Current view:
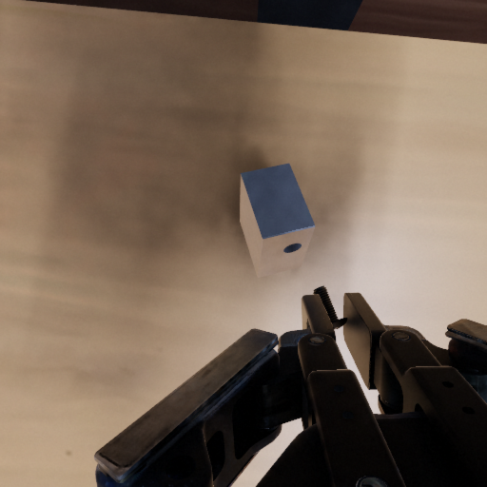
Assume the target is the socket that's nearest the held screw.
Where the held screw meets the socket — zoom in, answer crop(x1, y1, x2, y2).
crop(210, 220, 360, 370)
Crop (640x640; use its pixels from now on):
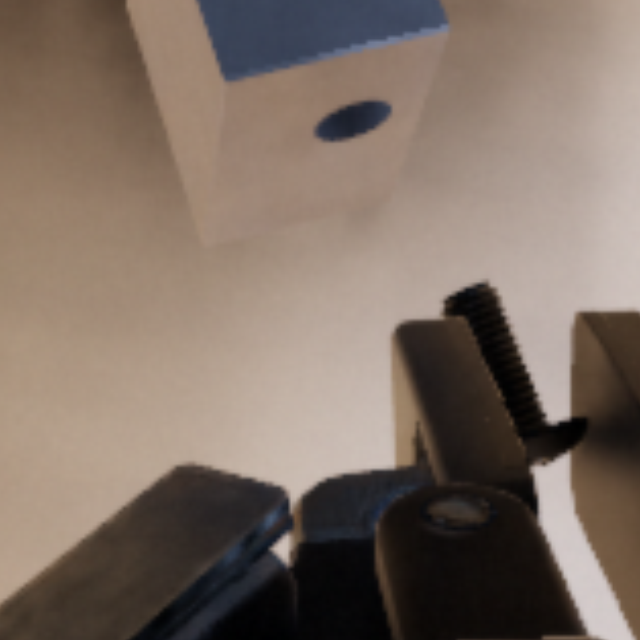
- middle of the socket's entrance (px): (352, 121)
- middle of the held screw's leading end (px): (464, 290)
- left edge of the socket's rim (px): (314, 135)
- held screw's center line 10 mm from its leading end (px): (501, 384)
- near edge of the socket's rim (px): (346, 105)
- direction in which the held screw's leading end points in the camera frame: [-0.30, -0.90, 0.31]
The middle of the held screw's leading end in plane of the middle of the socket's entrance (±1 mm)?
no
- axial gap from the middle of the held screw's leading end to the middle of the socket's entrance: 20.8 mm
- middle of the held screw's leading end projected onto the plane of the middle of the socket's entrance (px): (396, 113)
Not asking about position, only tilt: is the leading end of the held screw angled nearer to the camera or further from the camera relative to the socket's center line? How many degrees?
9° nearer
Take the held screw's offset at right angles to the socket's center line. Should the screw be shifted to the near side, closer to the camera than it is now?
Yes
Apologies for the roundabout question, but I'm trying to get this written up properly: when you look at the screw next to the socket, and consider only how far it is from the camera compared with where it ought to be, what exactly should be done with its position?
Move it closer to the camera
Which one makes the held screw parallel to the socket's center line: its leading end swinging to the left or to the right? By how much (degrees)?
0°
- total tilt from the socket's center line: 9°
